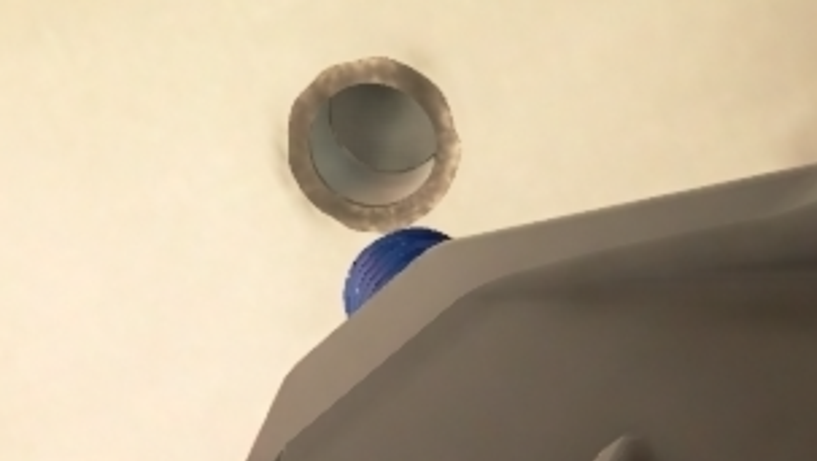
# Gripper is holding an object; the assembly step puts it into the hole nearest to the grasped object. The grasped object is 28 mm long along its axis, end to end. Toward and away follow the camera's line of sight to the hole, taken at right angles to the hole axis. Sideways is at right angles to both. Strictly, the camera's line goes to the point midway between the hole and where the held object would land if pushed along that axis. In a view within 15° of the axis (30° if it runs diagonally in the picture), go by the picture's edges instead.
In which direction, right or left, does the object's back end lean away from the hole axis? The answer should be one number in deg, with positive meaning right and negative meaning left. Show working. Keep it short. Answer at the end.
Leading end at (409, 289)
10 mm back along its center line: (447, 349)
If it were straight, that would be at (386, 353)
The difference has a component of 53.7 px right
At about 18.78 px/mm, that's 53.7 / 18.78 = 2.9 mm
Its back end leans asin(2.9 / 10) = 17° that way, so its leading end points left
Answer: 17
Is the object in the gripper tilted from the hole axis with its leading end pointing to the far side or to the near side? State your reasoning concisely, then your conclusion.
Leading end at (409, 289)
10 mm back along its center line: (447, 349)
If it were straight, that would be at (386, 353)
The difference has a component of 24.7 px to the near side
At about 17.2 px/mm, that's 24.7 / 17.2 = 1.4 mm
Its back end leans asin(1.4 / 10) = 8° that way, so its leading end points to the far side
Answer: far side
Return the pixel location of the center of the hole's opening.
(372, 146)
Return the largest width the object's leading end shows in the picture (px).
139
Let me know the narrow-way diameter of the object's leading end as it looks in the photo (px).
127
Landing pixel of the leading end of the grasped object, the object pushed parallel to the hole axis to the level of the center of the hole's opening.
(454, 162)
